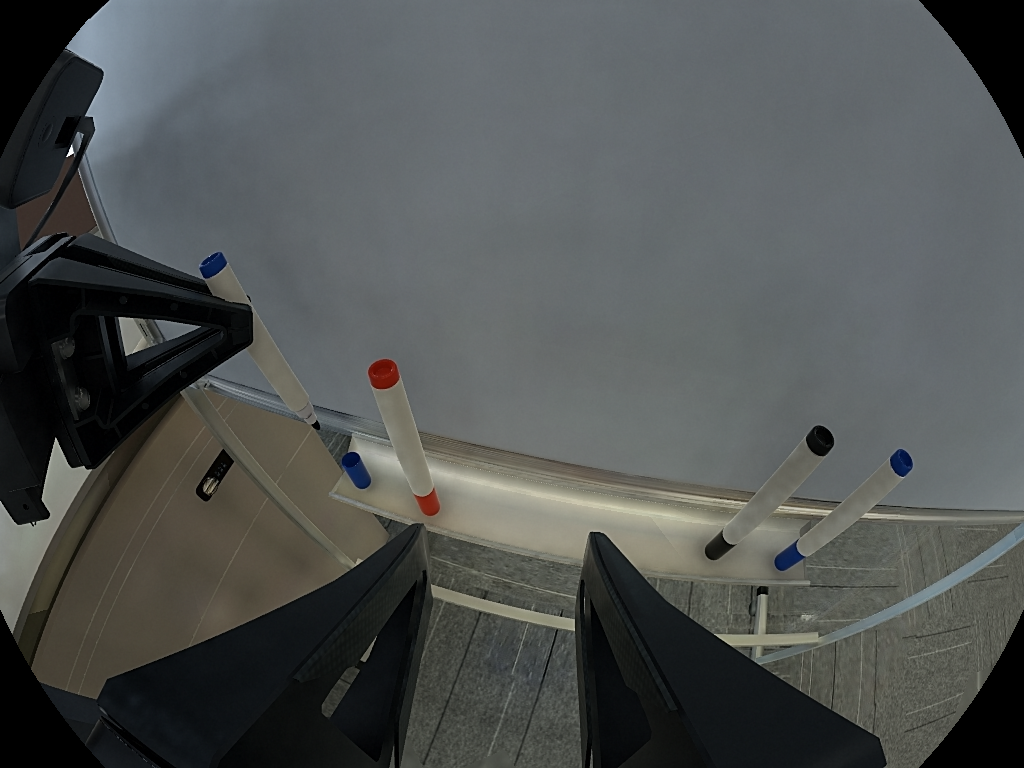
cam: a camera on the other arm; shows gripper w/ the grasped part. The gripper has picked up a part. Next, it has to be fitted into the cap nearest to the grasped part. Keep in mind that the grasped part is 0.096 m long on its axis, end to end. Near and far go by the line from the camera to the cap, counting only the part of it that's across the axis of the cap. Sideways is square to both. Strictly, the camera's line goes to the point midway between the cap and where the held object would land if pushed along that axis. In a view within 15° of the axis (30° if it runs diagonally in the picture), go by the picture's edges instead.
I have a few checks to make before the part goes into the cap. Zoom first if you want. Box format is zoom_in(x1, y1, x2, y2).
zoom_in(250, 360, 370, 480)
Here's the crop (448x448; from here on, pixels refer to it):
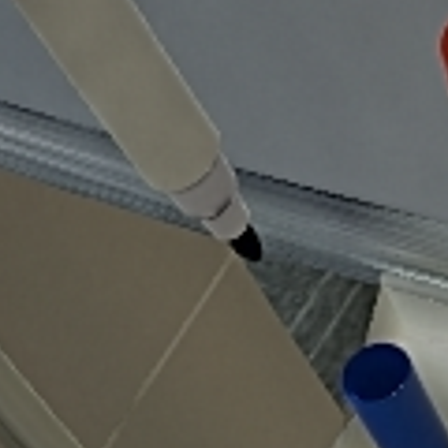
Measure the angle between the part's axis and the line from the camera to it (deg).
48.3 deg
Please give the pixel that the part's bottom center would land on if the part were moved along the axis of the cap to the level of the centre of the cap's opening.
(319, 356)
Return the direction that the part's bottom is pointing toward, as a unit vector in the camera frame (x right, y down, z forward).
[0.11, 0.67, 0.74]
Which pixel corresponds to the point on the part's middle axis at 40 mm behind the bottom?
(103, 44)
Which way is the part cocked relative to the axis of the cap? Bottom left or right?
Right
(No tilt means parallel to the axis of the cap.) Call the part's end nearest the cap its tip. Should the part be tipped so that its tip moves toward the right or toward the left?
Its tip should move toward the left.
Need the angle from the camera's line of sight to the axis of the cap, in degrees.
39.1 deg
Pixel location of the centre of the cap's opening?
(375, 373)
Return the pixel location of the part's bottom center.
(258, 258)
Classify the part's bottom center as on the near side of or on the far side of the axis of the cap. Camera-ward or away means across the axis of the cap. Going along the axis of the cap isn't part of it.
Far side
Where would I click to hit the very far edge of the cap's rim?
(362, 352)
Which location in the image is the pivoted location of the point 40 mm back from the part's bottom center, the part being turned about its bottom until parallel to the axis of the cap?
(132, 37)
